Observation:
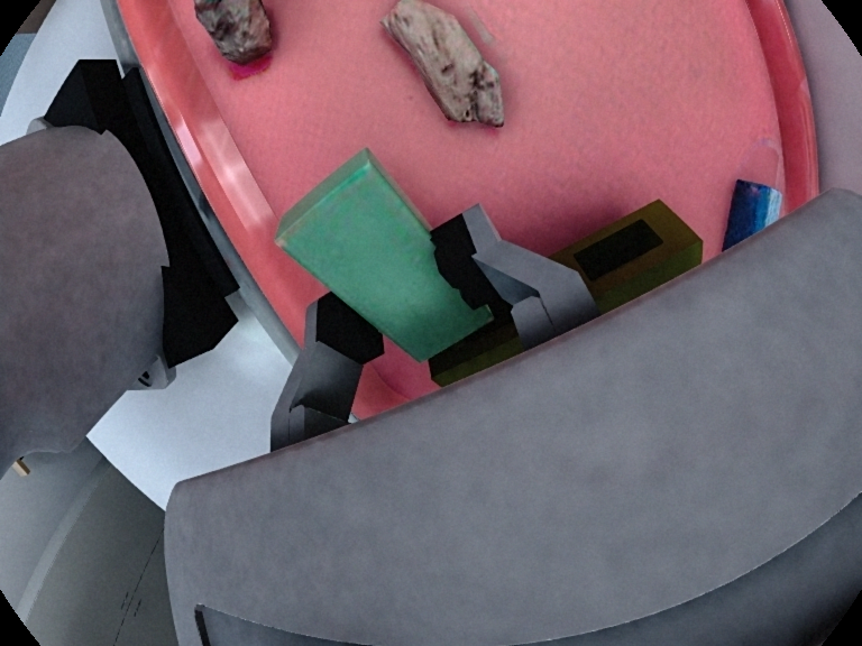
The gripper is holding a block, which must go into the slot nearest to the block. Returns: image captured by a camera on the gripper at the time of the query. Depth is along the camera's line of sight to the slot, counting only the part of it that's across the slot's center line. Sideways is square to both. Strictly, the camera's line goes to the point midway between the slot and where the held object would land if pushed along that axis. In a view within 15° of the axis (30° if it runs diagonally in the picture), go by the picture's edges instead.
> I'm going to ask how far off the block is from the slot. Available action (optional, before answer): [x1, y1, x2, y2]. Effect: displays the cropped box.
[240, 160, 570, 490]
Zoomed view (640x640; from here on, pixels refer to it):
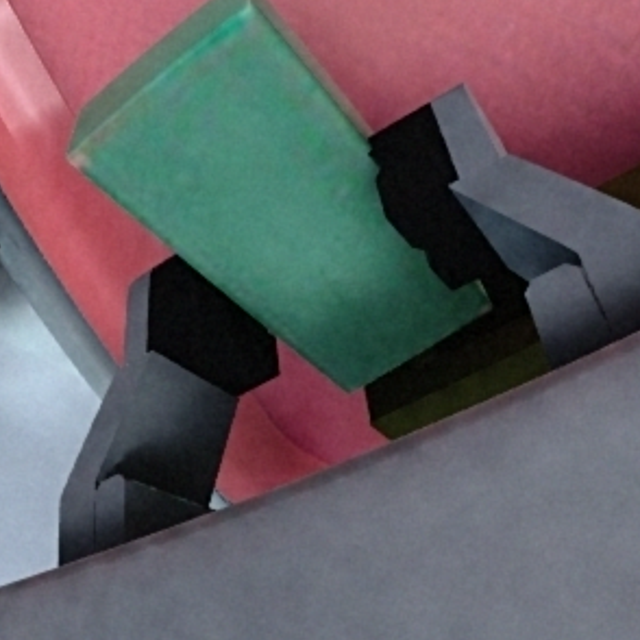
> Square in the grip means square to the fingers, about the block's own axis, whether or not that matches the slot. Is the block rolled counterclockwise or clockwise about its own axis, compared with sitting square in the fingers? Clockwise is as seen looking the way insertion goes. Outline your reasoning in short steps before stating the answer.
Across its leading end, its midline runs from (341, 368) to (482, 283)
Square in the fingers, that would run from (340, 360) to (485, 290)
So it's rolled about 7° counterclockwise
Answer: Counterclockwise
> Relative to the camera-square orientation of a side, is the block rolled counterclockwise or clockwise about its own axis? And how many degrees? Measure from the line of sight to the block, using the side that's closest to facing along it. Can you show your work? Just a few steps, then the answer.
Across its leading end, its midline runs from (341, 368) to (482, 283)
Square to the camera, that would run from (349, 384) to (470, 268)
So it's rolled about 17° clockwise
Answer: Clockwise, 17°
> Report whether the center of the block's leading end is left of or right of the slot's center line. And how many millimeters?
Left, 11.7 mm
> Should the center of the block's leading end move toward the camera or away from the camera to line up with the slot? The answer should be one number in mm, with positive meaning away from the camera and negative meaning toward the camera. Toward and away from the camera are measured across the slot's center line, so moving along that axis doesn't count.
0.6
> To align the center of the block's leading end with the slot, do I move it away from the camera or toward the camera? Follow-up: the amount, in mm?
Away, 0.6 mm
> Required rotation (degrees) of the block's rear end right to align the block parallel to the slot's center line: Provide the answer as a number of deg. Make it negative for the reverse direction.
0
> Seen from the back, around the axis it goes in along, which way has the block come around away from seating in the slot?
Counterclockwise
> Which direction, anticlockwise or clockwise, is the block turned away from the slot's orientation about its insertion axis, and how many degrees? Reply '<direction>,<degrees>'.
anticlockwise,5
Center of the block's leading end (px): (410, 327)
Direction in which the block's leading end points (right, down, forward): [0.52, 0.52, 0.67]
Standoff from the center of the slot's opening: 7.5 mm
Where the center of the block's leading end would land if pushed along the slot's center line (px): (430, 348)
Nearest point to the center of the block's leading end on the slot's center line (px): (460, 280)
